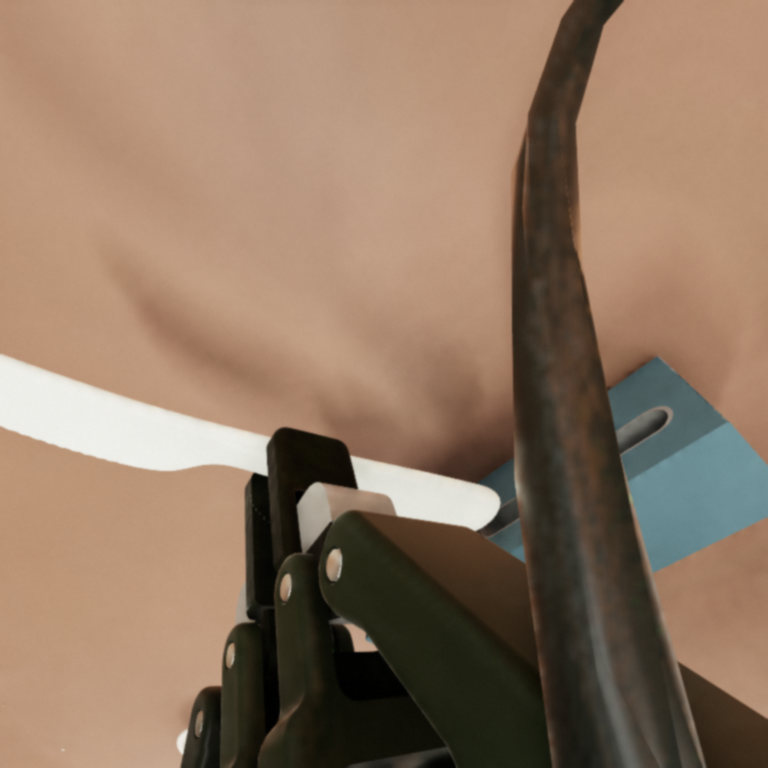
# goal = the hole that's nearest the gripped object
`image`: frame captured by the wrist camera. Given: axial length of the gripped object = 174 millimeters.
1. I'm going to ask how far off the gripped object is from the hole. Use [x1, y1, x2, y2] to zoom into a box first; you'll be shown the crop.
[350, 340, 600, 590]
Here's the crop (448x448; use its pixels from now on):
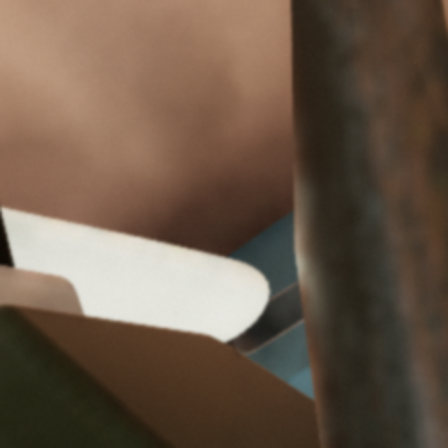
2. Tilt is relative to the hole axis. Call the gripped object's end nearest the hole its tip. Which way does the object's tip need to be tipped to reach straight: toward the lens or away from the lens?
Toward the lens, by 8°.
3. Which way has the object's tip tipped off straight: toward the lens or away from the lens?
Away from the lens, by 8°.
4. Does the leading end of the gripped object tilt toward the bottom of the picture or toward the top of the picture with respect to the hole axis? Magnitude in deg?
Up, 16 deg
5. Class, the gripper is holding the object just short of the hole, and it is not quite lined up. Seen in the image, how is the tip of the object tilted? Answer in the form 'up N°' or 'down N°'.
up 16°
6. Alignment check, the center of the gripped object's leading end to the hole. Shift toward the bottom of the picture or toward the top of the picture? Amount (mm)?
Up, 4.5 mm
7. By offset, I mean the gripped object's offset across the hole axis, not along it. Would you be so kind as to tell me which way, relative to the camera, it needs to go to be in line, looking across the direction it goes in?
Away from the camera
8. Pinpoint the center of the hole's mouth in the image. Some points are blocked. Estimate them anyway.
[281, 312]
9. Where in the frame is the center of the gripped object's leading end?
[250, 317]
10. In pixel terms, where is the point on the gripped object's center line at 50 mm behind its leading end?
[36, 258]
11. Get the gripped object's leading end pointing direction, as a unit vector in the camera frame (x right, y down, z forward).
[0.83, 0.33, 0.45]
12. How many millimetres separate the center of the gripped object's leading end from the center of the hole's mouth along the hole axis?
8.2 mm
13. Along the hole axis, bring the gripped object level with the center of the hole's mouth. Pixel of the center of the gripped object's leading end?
[277, 337]
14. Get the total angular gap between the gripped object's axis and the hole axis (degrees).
17 deg
